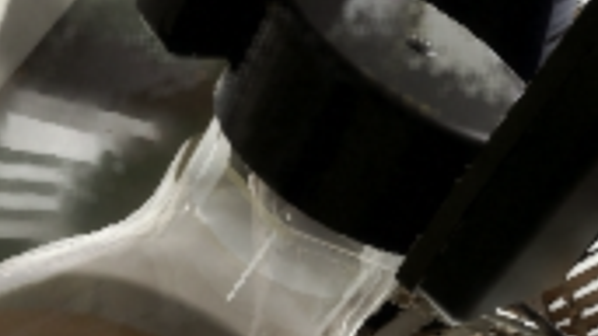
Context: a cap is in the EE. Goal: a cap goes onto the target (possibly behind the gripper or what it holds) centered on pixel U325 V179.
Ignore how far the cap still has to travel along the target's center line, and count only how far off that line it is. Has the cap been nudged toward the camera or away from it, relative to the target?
Away from it
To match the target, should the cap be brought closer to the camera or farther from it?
Closer
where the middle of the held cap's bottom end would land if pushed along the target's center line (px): (340, 179)
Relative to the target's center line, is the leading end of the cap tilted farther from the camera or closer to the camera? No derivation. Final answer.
closer
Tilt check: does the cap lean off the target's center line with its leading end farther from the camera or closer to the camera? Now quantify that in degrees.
closer, 2°
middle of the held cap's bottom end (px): (356, 157)
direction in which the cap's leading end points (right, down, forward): [-0.51, 0.71, 0.49]
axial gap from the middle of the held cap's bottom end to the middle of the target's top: 0.32 cm
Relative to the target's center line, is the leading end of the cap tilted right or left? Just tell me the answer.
right
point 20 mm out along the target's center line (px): (436, 23)
